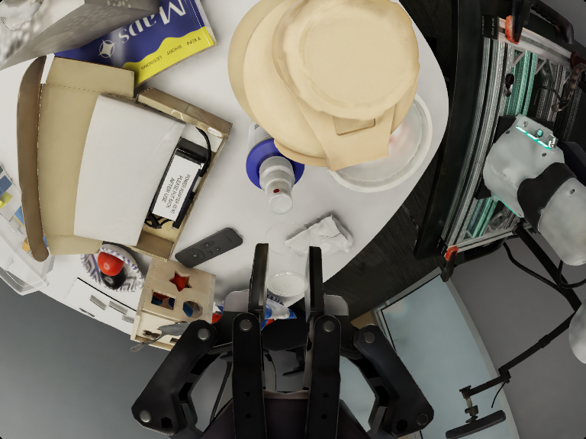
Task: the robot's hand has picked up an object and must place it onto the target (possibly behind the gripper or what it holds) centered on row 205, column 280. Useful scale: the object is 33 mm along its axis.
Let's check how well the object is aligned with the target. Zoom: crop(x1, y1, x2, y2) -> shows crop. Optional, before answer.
crop(240, 170, 370, 300)
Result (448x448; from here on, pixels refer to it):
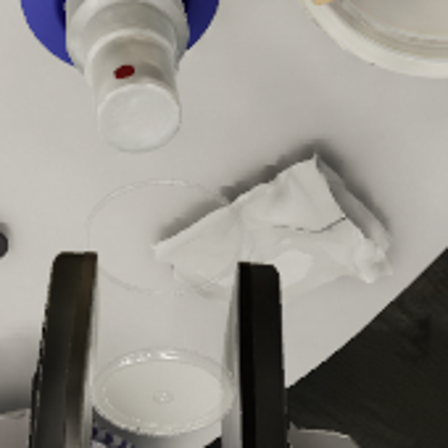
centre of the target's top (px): (138, 120)
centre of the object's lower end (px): (164, 238)
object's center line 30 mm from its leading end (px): (163, 381)
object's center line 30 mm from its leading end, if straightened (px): (185, 382)
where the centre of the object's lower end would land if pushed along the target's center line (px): (146, 121)
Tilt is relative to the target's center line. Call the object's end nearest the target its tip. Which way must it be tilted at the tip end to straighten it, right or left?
left
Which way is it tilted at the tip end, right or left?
right
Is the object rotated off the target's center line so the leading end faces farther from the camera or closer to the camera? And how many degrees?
farther, 2°
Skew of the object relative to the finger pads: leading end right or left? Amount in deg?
0°
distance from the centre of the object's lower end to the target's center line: 2 mm
